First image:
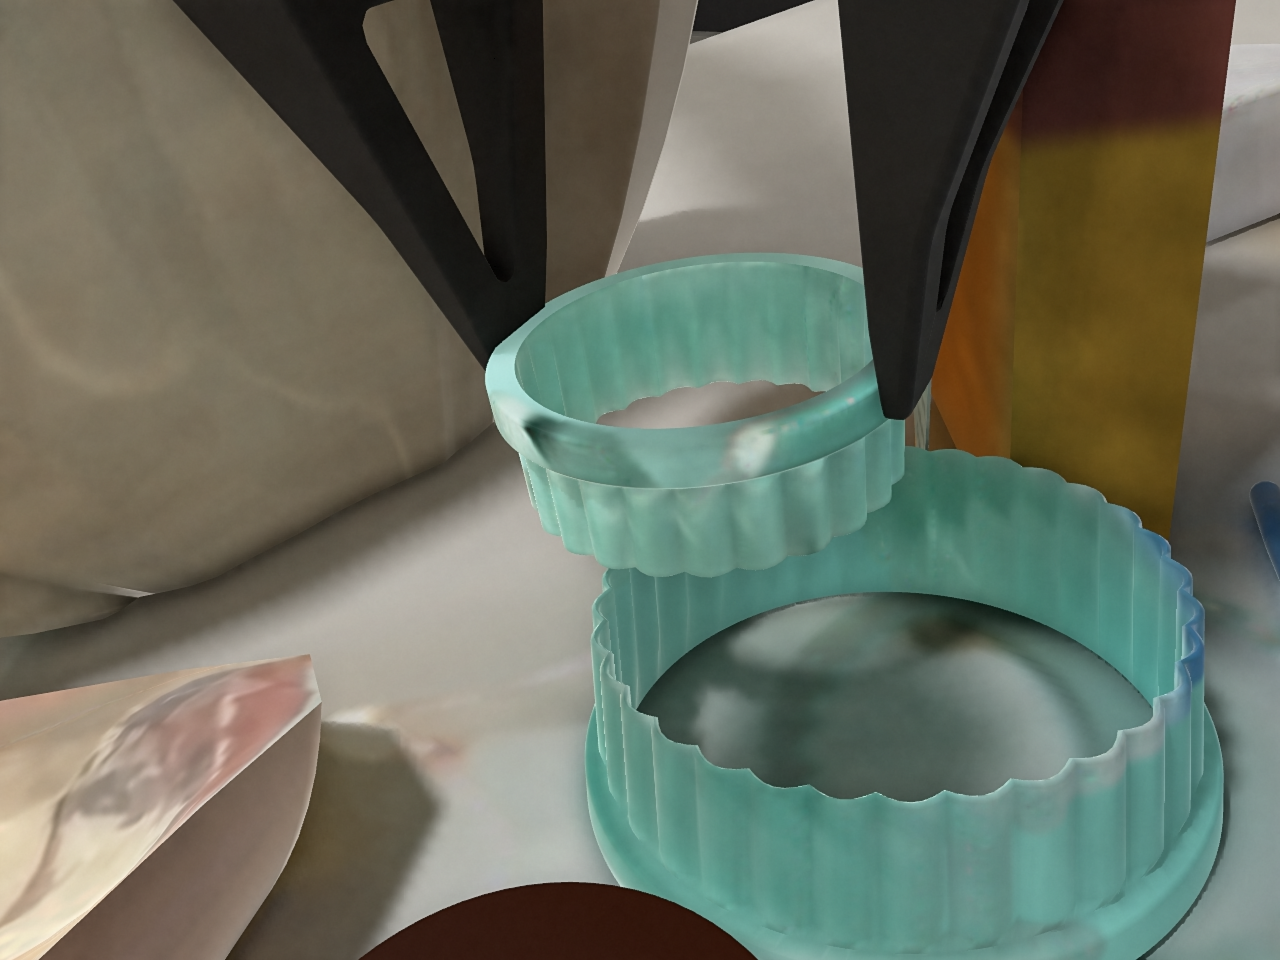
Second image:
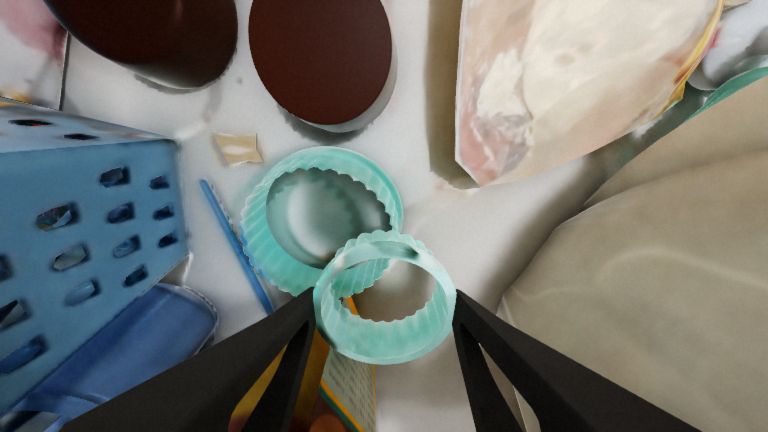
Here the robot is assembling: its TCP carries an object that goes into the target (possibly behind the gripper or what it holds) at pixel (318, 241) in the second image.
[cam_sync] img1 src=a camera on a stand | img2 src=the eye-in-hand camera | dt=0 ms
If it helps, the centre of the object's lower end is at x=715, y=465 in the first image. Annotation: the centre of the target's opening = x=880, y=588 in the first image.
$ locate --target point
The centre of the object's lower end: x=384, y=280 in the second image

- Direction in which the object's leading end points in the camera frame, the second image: [-0.01, -0.37, 0.93]
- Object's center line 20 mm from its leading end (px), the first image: x=701, y=358
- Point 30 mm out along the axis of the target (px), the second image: x=300, y=276
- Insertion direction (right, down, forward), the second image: [-0.01, -0.37, 0.93]
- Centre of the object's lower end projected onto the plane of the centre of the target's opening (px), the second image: x=384, y=278
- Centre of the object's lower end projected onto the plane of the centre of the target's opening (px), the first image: x=716, y=473

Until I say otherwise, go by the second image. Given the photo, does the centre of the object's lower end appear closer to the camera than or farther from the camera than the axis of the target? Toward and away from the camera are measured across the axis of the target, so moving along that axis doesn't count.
Farther
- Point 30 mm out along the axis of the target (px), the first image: x=873, y=398
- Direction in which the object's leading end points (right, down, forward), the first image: [0.14, 0.84, 0.52]
